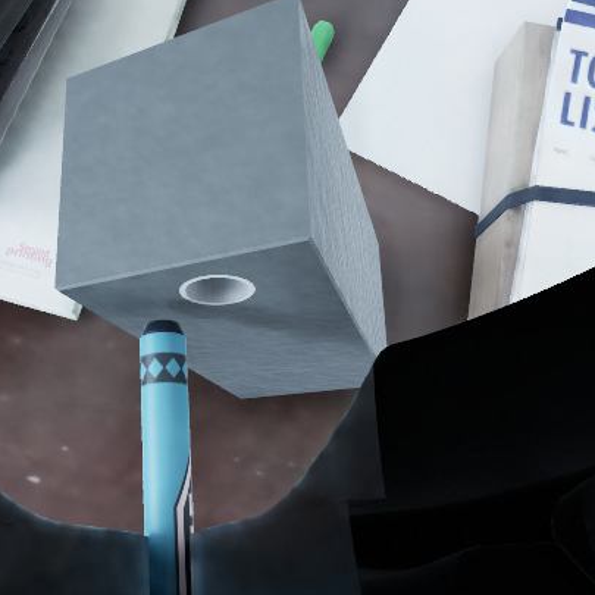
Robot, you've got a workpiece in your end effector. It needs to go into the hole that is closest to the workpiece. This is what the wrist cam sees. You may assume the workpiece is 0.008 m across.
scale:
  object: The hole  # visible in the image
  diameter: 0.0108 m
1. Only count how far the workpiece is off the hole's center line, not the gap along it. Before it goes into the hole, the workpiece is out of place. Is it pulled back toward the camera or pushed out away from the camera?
Pushed out

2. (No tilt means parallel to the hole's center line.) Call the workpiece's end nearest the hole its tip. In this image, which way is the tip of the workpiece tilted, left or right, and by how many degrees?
Left, 2 degrees

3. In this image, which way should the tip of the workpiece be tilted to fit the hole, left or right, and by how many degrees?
Right, 2 degrees

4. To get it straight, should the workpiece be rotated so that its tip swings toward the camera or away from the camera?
Away from the camera

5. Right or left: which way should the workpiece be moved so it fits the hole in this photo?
right

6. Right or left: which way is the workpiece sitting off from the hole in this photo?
left
